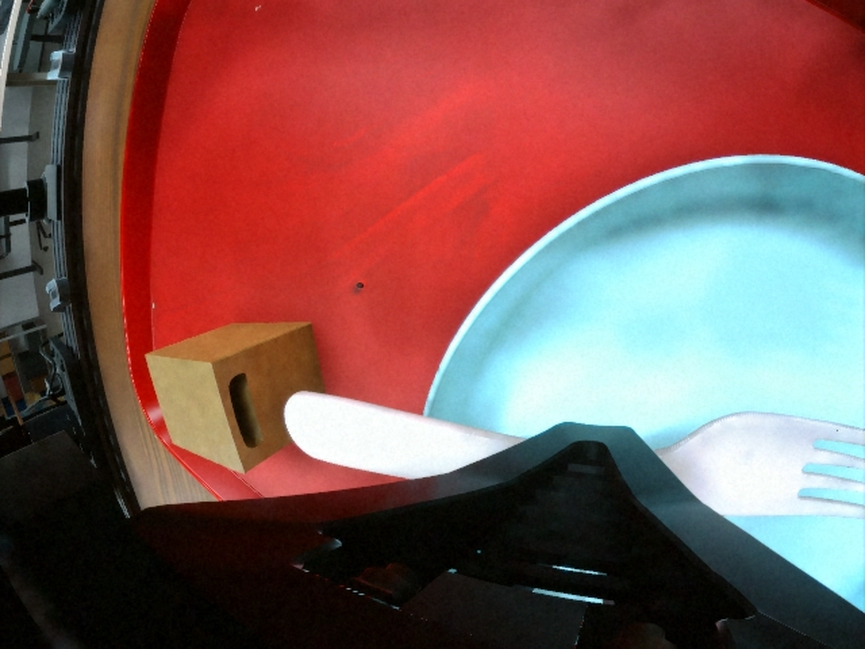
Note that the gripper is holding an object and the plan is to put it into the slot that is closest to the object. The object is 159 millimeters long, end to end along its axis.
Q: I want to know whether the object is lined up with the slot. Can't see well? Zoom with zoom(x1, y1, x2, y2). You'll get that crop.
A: zoom(170, 180, 540, 550)
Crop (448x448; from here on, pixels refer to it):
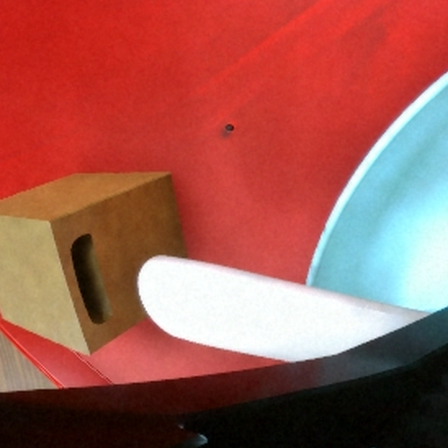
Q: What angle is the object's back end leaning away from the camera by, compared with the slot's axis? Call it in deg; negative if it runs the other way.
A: -1
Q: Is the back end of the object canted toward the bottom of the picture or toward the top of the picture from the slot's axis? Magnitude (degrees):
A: 0°
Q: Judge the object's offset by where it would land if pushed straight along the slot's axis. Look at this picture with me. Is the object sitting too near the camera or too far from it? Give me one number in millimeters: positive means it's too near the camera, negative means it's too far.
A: -6 mm
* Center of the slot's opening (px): [90, 281]
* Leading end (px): [143, 292]
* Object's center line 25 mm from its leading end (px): [217, 307]
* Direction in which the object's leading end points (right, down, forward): [-0.88, 0.00, 0.47]
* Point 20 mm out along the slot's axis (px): [139, 292]
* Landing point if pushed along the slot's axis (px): [108, 284]
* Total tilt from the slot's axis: 1°
